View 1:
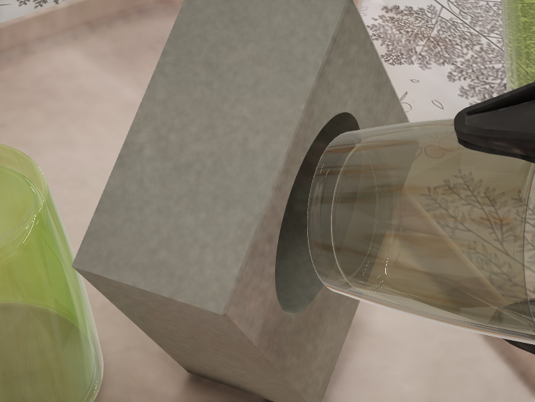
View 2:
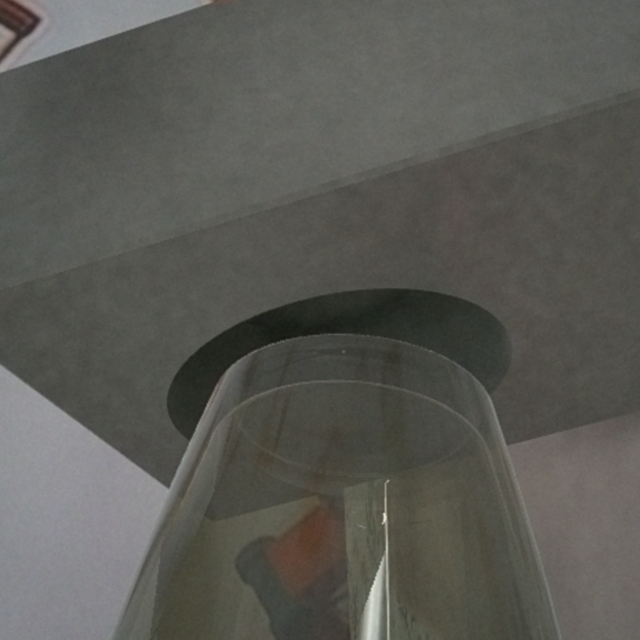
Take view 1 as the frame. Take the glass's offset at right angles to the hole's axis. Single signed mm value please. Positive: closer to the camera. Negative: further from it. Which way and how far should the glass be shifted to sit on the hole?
2.2
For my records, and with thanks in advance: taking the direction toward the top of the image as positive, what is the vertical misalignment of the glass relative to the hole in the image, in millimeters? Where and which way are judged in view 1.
+2.7 mm
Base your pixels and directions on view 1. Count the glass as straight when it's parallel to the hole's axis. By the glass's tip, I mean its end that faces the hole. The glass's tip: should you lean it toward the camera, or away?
toward
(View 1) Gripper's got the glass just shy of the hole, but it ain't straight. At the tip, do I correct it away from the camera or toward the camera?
Toward
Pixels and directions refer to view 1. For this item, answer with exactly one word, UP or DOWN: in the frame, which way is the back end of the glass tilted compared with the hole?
UP
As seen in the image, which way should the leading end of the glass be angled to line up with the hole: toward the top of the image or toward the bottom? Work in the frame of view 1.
top
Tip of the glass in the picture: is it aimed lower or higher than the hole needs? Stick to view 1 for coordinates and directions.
lower
